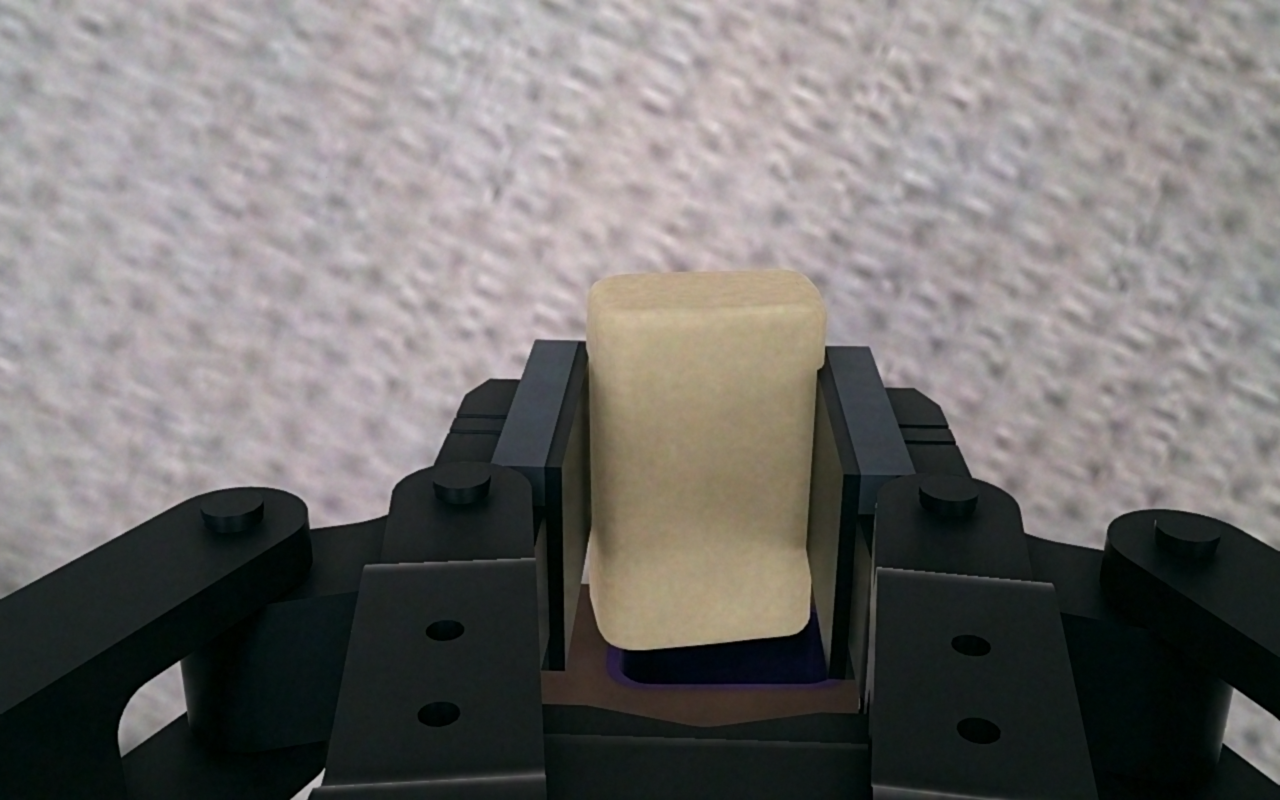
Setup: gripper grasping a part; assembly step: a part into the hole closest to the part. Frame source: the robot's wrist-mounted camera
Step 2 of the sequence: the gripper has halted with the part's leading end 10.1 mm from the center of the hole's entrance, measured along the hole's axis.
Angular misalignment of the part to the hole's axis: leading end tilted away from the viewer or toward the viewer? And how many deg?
Away, 1°
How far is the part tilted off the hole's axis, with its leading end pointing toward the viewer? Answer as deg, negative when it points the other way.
-1
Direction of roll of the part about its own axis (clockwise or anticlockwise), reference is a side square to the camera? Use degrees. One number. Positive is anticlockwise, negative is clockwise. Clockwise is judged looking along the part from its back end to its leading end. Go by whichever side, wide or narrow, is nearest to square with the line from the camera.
12
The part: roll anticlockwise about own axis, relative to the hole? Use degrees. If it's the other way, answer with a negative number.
11
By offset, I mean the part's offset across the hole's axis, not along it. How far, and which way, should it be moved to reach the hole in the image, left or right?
4 mm right
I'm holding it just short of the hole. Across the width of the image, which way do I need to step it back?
To the right.
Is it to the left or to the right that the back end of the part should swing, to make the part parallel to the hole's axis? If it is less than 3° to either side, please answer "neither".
neither
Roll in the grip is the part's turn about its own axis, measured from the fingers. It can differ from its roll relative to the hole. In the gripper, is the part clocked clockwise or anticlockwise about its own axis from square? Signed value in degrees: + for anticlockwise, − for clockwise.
11
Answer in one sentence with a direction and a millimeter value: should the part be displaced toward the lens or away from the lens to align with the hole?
It should be displaced 9 mm away from the lens.
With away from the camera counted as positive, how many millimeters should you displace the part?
9 mm
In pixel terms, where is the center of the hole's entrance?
(726, 645)
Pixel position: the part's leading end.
(697, 614)
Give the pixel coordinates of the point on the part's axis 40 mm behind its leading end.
(706, 303)
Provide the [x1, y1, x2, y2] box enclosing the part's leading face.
[591, 576, 807, 656]
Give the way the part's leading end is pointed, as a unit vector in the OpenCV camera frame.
[-0.01, 0.92, 0.40]
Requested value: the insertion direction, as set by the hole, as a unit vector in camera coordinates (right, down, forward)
[0.02, 0.92, 0.39]
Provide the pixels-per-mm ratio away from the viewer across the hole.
4.3
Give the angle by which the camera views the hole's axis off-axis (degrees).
57°
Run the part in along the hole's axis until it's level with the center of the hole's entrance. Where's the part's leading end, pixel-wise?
(697, 684)
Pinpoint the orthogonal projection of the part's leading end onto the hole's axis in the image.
(727, 577)
